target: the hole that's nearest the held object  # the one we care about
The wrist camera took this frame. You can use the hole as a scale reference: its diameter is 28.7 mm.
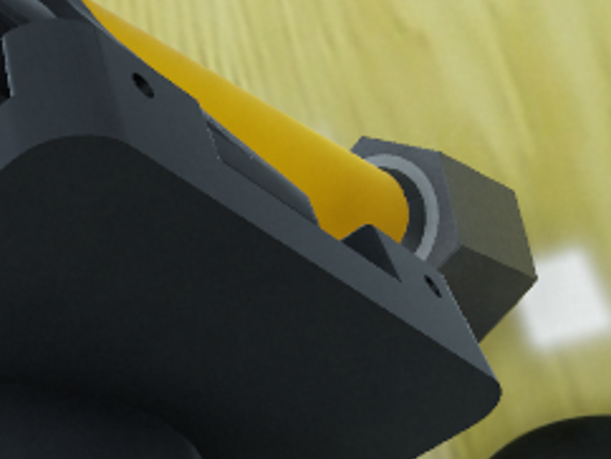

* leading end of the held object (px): (367, 216)
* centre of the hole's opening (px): (376, 220)
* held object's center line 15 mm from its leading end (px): (338, 203)
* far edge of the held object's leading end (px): (331, 200)
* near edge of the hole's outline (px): (421, 240)
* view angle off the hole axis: 37°
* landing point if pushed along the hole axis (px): (375, 220)
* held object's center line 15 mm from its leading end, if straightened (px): (332, 201)
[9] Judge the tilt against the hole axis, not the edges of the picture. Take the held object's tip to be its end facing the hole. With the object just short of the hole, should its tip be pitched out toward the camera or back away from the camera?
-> Out toward the camera
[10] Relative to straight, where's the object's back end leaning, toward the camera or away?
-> It's leaning toward the camera.
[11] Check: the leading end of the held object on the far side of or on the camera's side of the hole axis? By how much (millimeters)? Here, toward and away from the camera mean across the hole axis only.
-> 0.2 mm to the far side
